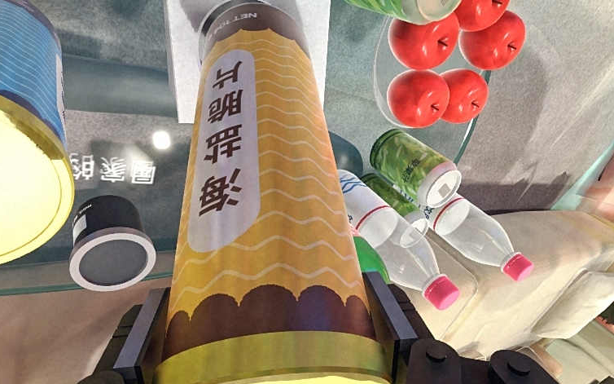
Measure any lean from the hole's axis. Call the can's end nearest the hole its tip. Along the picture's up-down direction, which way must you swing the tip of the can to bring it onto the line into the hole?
Downward
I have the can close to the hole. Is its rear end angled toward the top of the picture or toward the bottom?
Bottom
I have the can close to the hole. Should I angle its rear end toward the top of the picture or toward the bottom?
Top
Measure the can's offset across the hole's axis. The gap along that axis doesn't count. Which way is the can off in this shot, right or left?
It's off to the right.
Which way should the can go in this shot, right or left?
It should go left.
